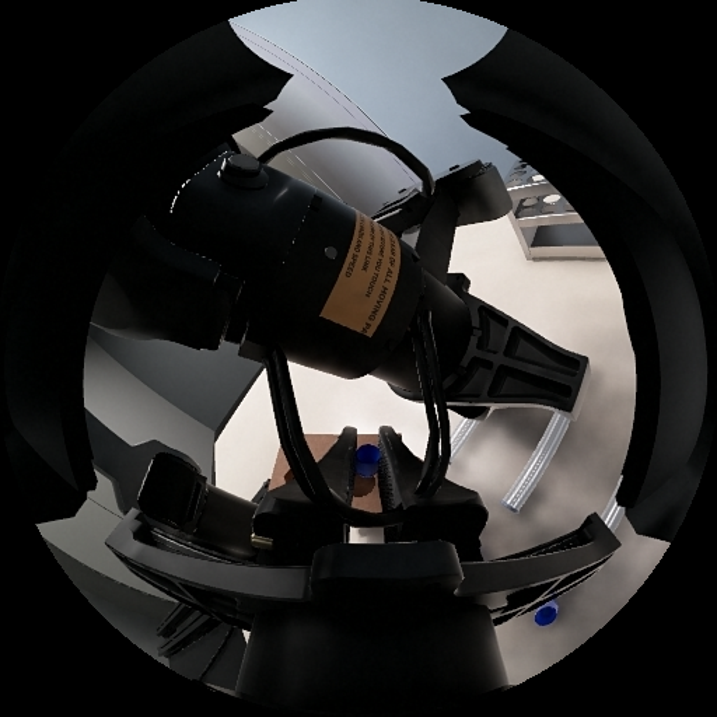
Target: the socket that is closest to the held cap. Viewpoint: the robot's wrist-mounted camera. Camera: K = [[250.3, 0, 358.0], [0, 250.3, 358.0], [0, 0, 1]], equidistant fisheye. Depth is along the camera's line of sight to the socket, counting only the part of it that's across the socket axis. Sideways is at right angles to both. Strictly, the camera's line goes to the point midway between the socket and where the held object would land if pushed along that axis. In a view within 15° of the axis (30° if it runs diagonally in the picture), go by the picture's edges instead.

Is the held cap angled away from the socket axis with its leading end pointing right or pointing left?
Left

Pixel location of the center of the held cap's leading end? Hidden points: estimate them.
(366, 469)

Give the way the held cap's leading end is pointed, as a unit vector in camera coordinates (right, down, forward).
[-0.02, 0.78, 0.62]

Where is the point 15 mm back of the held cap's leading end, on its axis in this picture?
(368, 455)

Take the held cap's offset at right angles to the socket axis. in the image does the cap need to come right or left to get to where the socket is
left

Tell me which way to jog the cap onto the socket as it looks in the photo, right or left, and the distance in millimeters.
Left, 7 millimeters

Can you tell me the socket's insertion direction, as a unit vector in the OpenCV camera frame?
[0.21, 0.70, 0.68]

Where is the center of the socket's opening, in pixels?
(359, 482)

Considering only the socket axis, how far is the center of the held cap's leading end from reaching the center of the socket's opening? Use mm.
12 mm

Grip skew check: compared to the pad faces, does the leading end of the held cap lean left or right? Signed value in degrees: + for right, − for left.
0

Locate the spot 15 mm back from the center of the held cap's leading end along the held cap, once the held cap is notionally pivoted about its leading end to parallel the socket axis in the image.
(360, 458)

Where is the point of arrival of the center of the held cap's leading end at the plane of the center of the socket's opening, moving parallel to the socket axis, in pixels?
(370, 476)

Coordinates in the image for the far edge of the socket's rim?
(352, 470)
